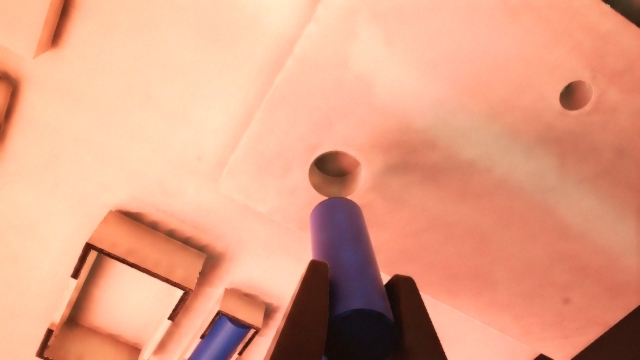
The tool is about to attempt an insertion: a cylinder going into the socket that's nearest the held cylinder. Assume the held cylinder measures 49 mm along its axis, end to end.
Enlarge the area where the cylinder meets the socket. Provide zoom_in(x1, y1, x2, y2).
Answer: zoom_in(150, 50, 460, 360)
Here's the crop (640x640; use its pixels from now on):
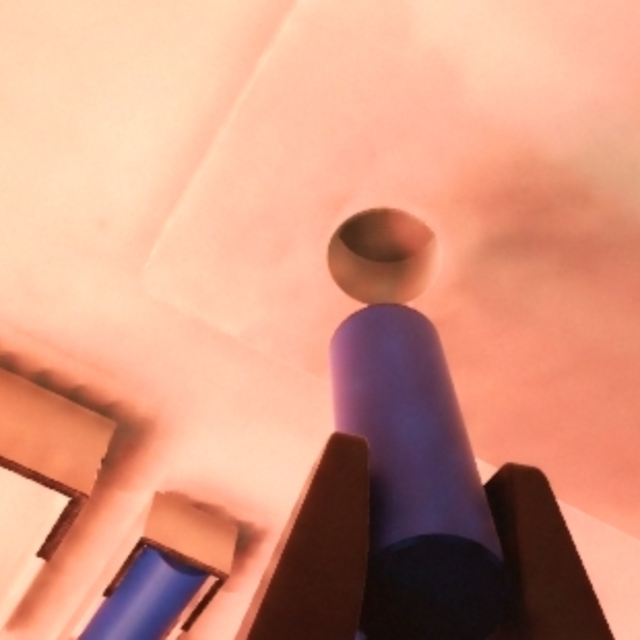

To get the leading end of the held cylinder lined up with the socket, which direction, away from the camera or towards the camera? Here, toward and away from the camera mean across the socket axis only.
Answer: towards

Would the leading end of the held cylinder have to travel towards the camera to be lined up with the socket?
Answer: yes

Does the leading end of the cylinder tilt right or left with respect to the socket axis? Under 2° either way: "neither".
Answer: left

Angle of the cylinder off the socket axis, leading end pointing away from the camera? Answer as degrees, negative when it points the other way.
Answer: 5

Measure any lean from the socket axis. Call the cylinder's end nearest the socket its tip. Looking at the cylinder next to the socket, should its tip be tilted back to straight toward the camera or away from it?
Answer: Its tip should be tilted back toward the camera.

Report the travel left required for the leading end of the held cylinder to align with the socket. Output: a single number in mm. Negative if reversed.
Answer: 0.6

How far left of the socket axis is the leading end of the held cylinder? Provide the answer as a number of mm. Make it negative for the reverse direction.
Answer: -0.6

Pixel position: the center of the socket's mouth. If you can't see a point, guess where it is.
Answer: (384, 258)

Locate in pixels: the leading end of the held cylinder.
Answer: (384, 352)

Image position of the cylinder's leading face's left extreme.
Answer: (327, 353)

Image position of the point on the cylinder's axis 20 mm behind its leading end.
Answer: (399, 432)

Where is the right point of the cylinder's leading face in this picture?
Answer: (441, 351)

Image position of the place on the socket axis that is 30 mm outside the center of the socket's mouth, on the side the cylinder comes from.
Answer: (379, 373)

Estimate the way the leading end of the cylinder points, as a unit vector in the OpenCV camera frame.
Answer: [-0.06, -0.42, 0.91]

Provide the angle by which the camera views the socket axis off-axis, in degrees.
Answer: 29

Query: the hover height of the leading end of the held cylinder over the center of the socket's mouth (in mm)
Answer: 19.9

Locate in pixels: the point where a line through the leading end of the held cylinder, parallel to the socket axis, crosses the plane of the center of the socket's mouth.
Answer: (387, 279)

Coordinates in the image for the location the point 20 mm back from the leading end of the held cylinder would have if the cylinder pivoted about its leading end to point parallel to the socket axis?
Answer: (381, 445)

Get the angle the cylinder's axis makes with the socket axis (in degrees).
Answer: 8
